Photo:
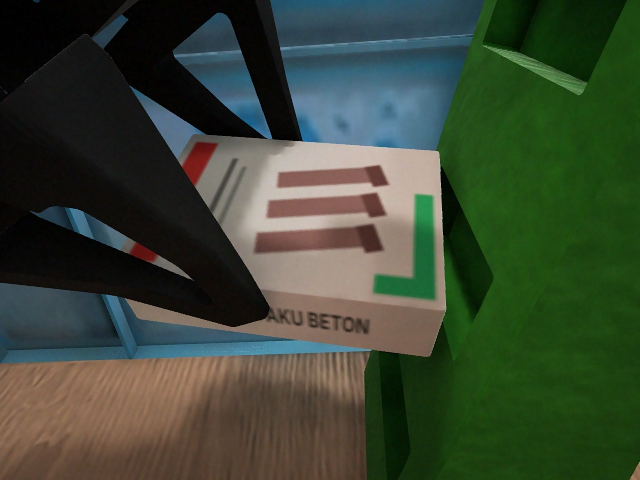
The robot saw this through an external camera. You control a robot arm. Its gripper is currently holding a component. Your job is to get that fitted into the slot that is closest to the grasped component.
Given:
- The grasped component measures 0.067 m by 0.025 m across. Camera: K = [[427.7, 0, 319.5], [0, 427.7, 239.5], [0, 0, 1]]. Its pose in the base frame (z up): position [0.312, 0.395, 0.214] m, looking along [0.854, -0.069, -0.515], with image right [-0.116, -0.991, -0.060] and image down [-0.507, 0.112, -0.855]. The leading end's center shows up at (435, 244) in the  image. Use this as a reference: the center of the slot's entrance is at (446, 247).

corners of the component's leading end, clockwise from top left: (440, 150), (447, 311), (430, 358), (428, 202)
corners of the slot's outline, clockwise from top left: (441, 165), (494, 277), (453, 362), (419, 230)
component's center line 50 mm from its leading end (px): (283, 229)
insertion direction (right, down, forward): [0.98, 0.18, 0.03]
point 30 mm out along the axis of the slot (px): (354, 231)
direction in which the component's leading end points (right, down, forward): [0.99, 0.10, -0.13]
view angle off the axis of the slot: 72°
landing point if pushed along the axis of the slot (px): (446, 246)
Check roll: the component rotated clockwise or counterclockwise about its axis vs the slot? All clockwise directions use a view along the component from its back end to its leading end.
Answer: clockwise
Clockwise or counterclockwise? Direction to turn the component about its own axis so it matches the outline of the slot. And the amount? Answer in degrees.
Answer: counterclockwise, 17°
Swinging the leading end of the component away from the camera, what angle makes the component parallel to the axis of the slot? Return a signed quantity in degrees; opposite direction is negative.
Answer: 9
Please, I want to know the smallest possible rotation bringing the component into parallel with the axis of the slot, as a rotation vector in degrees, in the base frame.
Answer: [8, -3, 5]
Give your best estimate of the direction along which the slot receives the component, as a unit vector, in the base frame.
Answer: [-0.18, -0.96, -0.22]
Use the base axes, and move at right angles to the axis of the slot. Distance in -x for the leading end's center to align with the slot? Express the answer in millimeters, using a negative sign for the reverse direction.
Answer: -0.1
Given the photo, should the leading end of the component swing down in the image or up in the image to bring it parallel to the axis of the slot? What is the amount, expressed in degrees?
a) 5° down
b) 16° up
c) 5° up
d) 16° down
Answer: a
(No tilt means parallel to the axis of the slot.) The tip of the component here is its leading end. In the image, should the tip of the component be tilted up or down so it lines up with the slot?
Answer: down
